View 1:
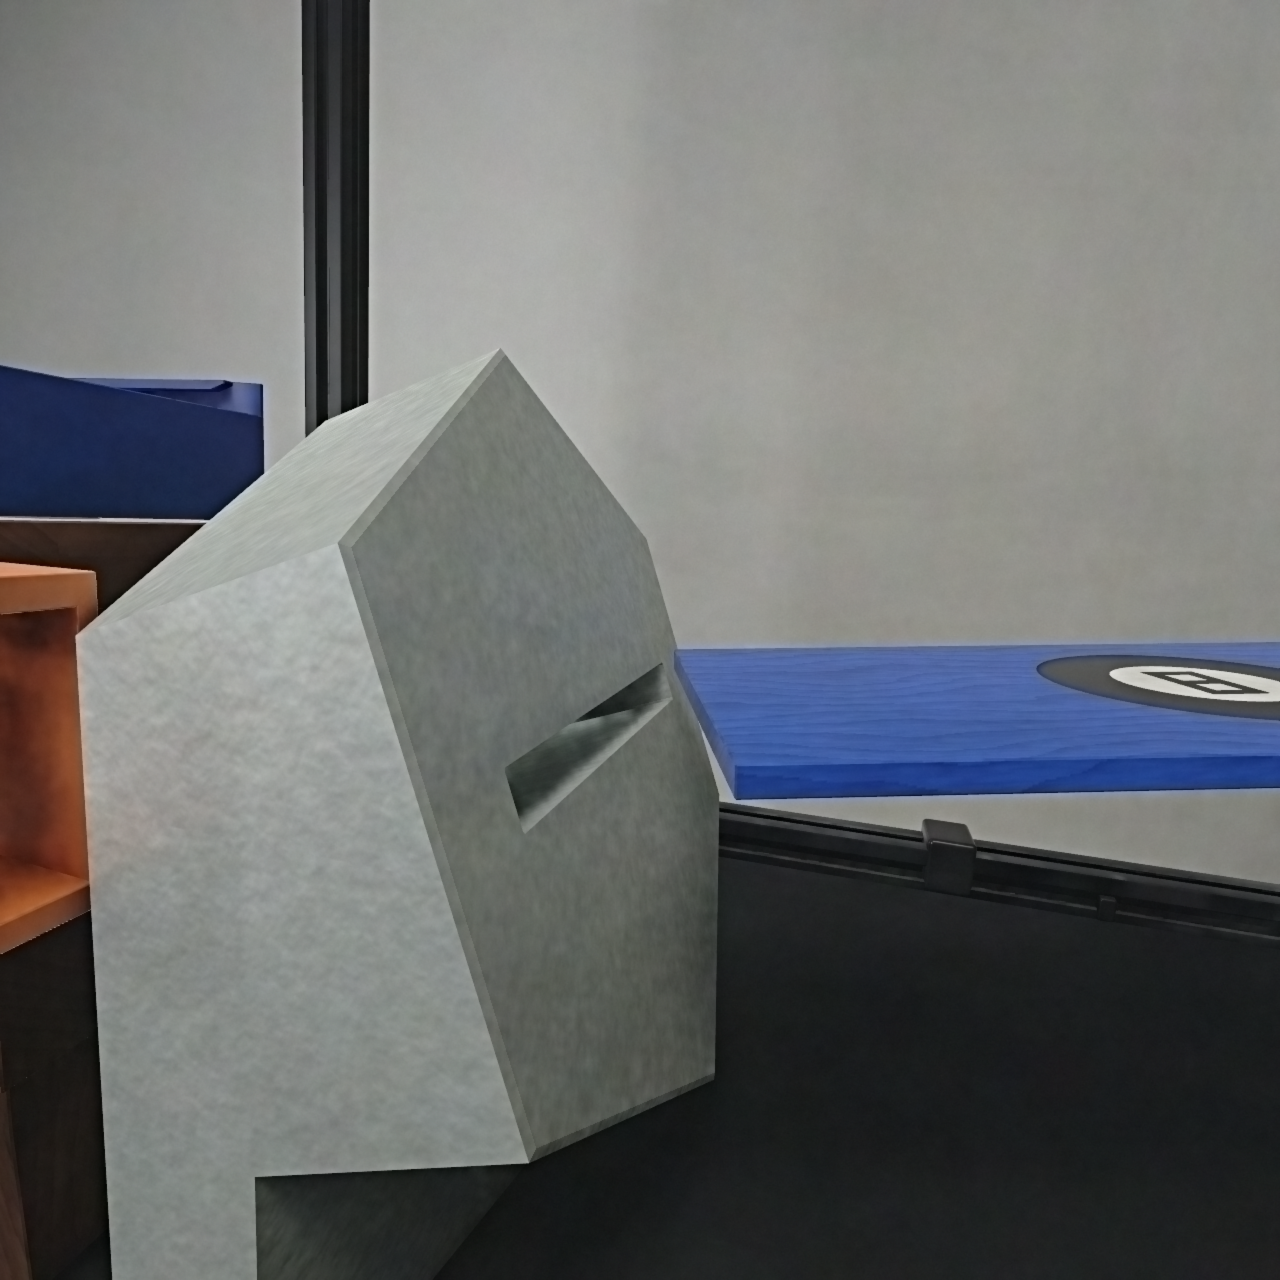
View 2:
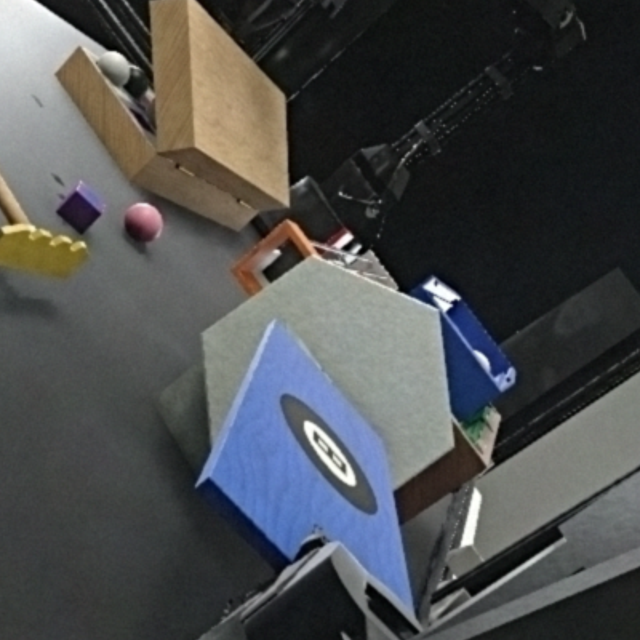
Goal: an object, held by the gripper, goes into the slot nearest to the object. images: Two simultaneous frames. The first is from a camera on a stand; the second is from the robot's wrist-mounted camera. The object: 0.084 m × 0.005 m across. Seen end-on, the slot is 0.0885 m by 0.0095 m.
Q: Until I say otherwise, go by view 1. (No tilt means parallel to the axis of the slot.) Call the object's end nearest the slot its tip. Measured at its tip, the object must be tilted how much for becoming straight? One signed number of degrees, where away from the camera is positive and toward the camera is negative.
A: +21.4°
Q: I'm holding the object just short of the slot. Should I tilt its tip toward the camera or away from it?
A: Away from the camera.
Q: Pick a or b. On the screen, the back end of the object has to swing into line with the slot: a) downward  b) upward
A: b
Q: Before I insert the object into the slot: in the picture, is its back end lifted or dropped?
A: Dropped
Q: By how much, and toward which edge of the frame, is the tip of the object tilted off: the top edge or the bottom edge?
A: 12.3° toward the top edge
